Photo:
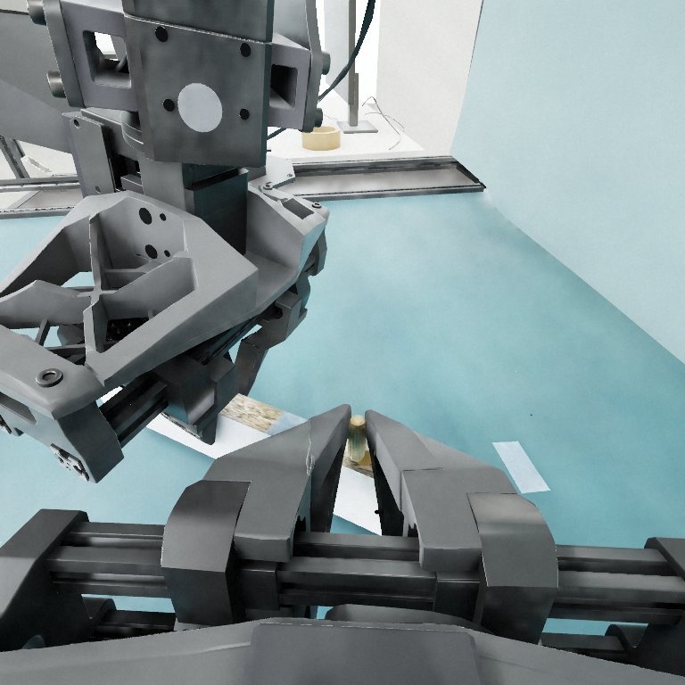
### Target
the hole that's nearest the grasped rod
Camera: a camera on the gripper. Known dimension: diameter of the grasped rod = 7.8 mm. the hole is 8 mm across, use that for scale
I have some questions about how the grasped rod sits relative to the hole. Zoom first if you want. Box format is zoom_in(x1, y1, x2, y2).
zoom_in(310, 380, 410, 480)
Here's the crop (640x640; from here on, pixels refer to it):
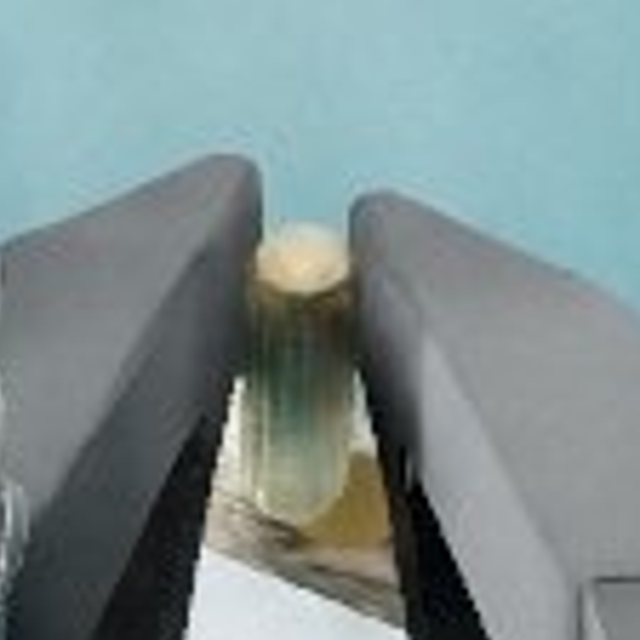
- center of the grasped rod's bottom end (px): (293, 487)
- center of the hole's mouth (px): (345, 500)
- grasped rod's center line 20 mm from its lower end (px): (302, 304)
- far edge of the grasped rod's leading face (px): (296, 445)
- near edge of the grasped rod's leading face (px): (290, 531)
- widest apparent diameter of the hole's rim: 114 px
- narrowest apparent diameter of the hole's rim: 98 px
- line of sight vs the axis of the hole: 32°
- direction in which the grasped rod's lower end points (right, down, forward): [-0.01, 0.79, 0.61]
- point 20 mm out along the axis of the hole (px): (357, 331)
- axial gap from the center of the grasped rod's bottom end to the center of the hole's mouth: 1.2 mm
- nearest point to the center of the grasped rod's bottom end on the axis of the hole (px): (346, 490)

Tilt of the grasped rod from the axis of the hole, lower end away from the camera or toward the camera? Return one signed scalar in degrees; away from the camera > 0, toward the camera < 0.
-3

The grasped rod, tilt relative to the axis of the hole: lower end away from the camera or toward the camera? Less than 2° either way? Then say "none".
toward
